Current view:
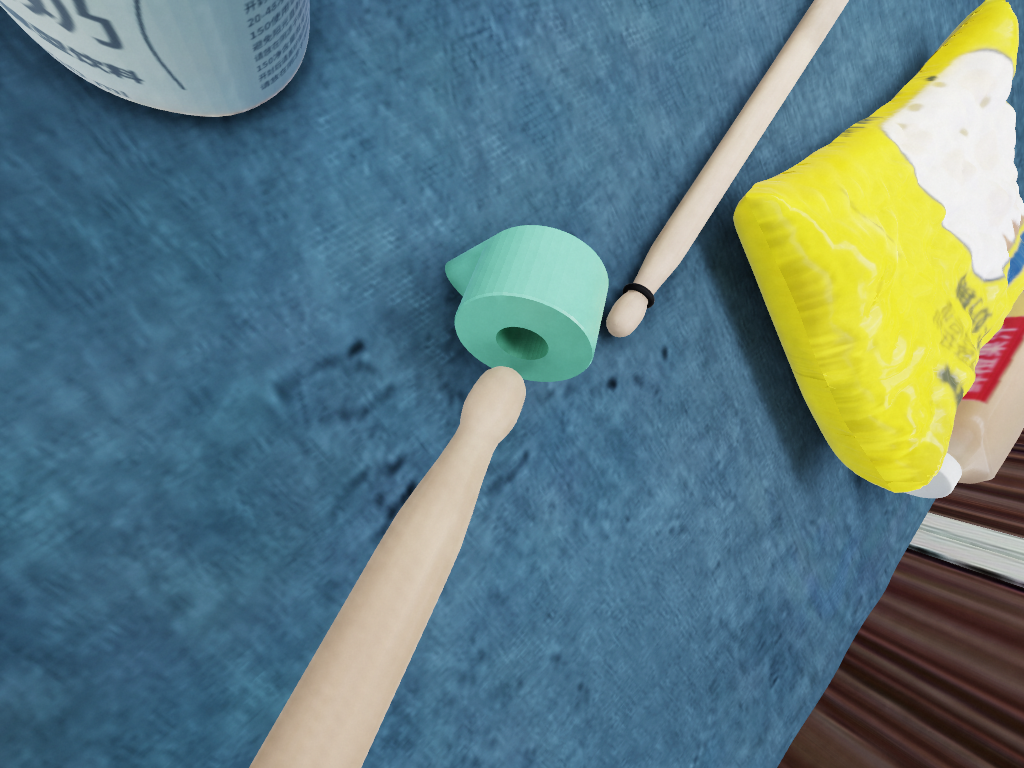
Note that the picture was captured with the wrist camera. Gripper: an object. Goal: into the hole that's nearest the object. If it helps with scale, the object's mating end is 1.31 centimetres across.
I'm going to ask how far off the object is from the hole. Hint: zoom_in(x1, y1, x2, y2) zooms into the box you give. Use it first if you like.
zoom_in(410, 290, 710, 590)
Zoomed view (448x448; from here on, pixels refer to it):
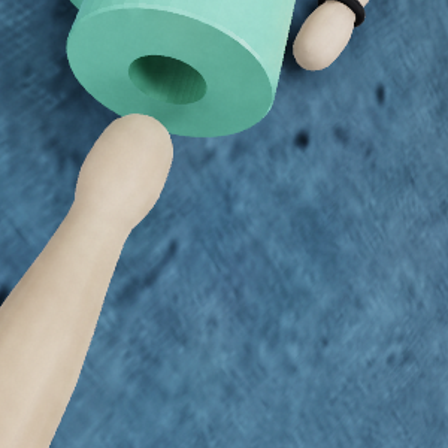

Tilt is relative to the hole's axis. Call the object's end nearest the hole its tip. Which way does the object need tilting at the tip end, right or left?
Left

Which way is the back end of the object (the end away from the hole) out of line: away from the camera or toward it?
Toward it

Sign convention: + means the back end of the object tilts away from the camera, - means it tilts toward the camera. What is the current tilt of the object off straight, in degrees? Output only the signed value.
-8

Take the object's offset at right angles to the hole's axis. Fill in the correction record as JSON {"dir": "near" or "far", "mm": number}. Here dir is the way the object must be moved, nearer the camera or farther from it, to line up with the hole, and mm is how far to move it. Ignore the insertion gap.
{"dir": "near", "mm": 1.6}
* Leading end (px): (149, 124)
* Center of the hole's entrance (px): (167, 80)
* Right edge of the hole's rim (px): (205, 93)
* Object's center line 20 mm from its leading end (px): (101, 218)
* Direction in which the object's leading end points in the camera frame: [0.37, -0.73, 0.58]
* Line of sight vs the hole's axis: 57 degrees
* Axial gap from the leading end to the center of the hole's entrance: 8.5 mm
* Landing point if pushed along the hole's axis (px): (162, 84)
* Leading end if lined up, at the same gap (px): (154, 121)
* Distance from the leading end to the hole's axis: 1.7 mm
